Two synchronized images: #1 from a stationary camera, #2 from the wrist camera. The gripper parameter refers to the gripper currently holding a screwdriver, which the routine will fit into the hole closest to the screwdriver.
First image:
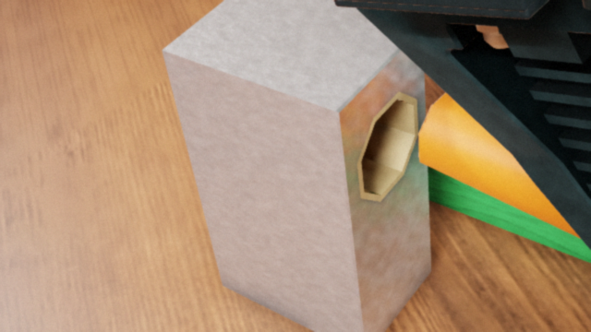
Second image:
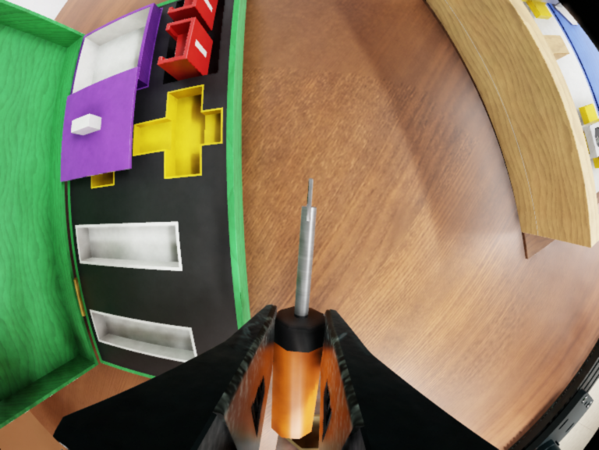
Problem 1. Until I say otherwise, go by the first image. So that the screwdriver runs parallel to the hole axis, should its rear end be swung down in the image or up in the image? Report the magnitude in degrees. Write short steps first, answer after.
Leading end at (439, 125)
10 mm back along its center line: (478, 142)
If it were straight, that would be at (480, 139)
The difference has a component of 3.9 px down in the image
At about 4.62 px/mm, that's 3.9 / 4.62 = 0.8 mm
Its rear end leans asin(0.8 / 10) = 5° that way, so its leading end points up in the image
So: 5 degrees up
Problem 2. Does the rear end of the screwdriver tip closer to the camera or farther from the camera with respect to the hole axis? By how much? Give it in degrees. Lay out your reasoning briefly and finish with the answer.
Leading end at (439, 125)
10 mm back along its center line: (478, 142)
If it were straight, that would be at (480, 139)
The difference has a component of 0.9 px closer to the camera
At about 1.63 px/mm, that's 0.9 / 1.63 = 0.6 mm
Its rear end leans asin(0.6 / 10) = 3° that way, so its leading end points farther from the camera
So: 3 degrees closer
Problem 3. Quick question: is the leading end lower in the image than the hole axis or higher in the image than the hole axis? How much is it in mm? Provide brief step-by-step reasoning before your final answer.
Leading end at (439, 125), hole at (389, 148)
Gap along the axis ≈ 7.6 mm
Pushed straight in, it lands at (410, 115)
Its miss has a component of 37.6 px up in the image
Scale that way ≈ 4.46 px/mm
Offset = 37.6 / 4.46 = 8.4 mm
So: 8.4 mm higher
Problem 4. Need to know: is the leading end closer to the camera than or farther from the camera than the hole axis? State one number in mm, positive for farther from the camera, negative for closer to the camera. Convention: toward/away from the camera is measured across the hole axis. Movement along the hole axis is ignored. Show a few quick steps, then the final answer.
The first image: leading end at (439, 125), hole at (389, 148)
The second image: leading end at (291, 425), hole at (312, 431)
Let g be the gap along the axis, d the offset away from the first image's camera, and s the offset downward in the first image
s ≈ -8.4 mm
In the first image it looks 8.8 mm out along the axis: 0.91 g + 0.42 d + 0.01 s = 8.8
In the second image it looks -9.4 mm across the axis (right is positive): -0.68 d + 0.73 s = -9.4
Solving: g = 7.5 mm, d = 4.8 mm
So: 4.8
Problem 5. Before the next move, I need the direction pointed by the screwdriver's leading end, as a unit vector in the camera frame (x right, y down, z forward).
[-0.75, -0.39, 0.54]
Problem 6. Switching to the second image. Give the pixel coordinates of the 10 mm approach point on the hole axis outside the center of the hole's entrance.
(312, 419)
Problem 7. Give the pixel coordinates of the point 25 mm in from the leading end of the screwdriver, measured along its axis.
(295, 388)
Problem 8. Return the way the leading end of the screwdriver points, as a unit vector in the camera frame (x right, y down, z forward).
[-0.07, 0.99, 0.09]
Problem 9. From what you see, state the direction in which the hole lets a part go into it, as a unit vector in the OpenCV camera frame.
[0.03, 0.99, 0.11]
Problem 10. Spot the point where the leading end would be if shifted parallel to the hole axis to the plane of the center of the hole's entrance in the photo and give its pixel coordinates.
(292, 435)
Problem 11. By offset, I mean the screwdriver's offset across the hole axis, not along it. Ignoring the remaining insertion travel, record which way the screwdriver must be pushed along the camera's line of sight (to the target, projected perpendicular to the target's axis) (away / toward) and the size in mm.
Away, 1.8 mm
